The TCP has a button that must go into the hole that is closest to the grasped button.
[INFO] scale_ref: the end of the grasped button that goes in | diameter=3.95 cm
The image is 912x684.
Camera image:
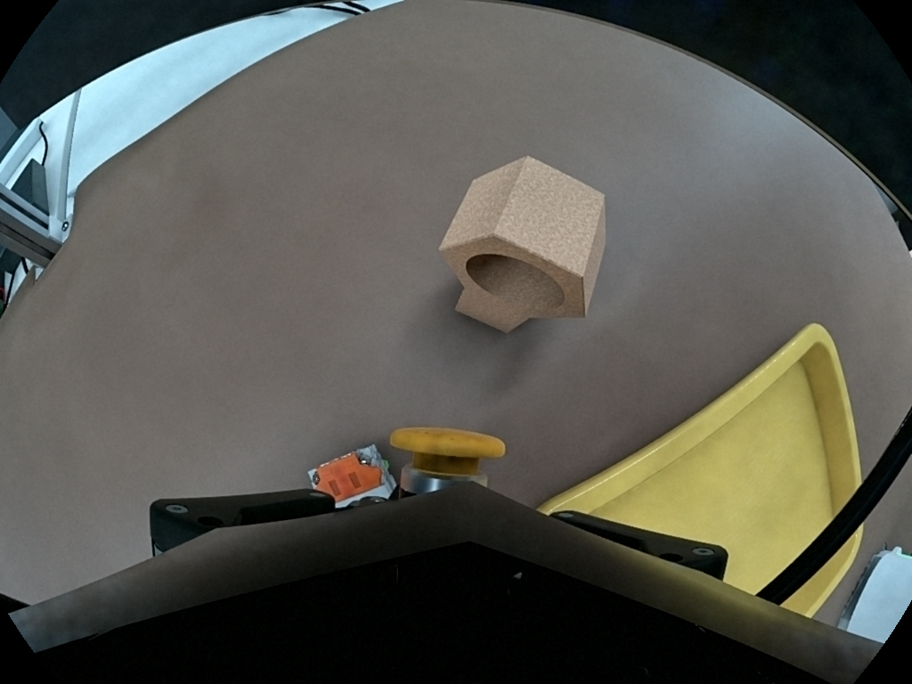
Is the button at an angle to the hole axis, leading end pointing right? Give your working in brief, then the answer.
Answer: Leading end at (449, 428)
10 mm back along its center line: (446, 457)
If it were straight, that would be at (437, 455)
The difference has a component of 8.5 px right
At about 2.92 px/mm, that's 8.5 / 2.92 = 2.9 mm
Its back end leans asin(2.9 / 10) = 17° that way, so its leading end points left
Final answer: No

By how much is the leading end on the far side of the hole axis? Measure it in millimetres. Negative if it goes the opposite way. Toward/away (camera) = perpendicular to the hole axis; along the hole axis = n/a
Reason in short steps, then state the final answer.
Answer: Leading end at (449, 428), hole at (514, 284)
Gap along the axis ≈ 64.6 mm
Pushed straight in, it lands at (513, 268)
Its miss has a component of 14.5 px closer to the camera
Scale that way ≈ 1.06 px/mm
Offset = 14.5 / 1.06 = 13.7 mm
Final answer: -13.7

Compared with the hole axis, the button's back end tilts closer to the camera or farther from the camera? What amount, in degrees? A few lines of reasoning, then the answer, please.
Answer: If it were straight, the button would be seen about 91° from end-on
It's seen about 91° from end-on
Its back end leans 91 - 91 = 0°
Final answer: 0°

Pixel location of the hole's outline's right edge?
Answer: (562, 303)

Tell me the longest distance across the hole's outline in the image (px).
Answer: 105 px

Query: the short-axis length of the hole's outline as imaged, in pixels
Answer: 44 px

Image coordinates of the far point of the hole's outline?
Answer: (507, 301)

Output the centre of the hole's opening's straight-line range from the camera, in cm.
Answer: 15.3 cm
